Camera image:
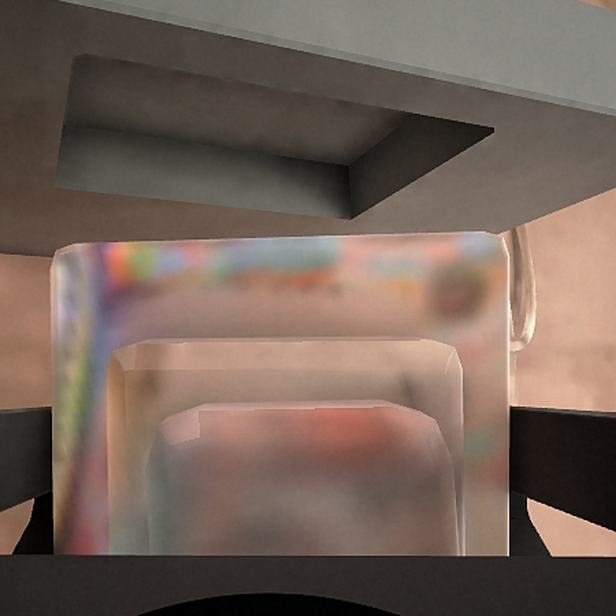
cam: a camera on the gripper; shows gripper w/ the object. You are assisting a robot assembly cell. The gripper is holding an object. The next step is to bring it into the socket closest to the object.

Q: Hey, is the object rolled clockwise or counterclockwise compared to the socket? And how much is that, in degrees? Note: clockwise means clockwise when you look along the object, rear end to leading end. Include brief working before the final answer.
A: Across its leading end, its midline runs from (97, 257) to (456, 244)
Matched to the socket, that would run from (91, 250) to (426, 251)
So it's rolled about 22° counterclockwise
=> 22° counterclockwise
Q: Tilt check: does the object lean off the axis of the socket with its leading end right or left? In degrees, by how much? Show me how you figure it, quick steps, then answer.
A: Leading end at (275, 251)
30 mm back along its center line: (282, 454)
If it were straight, that would be at (279, 459)
The difference has a component of 3.3 px right
At about 6.96 px/mm, that's 3.3 / 6.96 = 0.5 mm
Its rear end leans asin(0.5 / 30) = 1° that way, so its leading end points left
=> 1° left
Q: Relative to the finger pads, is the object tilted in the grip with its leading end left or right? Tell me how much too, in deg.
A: 2° left
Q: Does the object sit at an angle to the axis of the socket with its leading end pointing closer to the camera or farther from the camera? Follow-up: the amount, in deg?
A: 10° closer
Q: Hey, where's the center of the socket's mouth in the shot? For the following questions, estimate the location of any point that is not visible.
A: (254, 161)
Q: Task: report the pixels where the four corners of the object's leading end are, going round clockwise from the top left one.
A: (50, 243), (507, 226), (423, 256), (127, 266)
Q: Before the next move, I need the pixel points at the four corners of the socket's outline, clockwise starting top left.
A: (73, 50), (500, 128), (350, 220), (53, 187)
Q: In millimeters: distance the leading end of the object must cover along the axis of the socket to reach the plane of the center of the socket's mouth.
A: 14.1 mm
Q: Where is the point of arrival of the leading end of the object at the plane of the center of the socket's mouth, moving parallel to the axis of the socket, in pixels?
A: (273, 160)
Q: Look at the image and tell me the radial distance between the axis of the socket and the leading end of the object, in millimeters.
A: 2.9
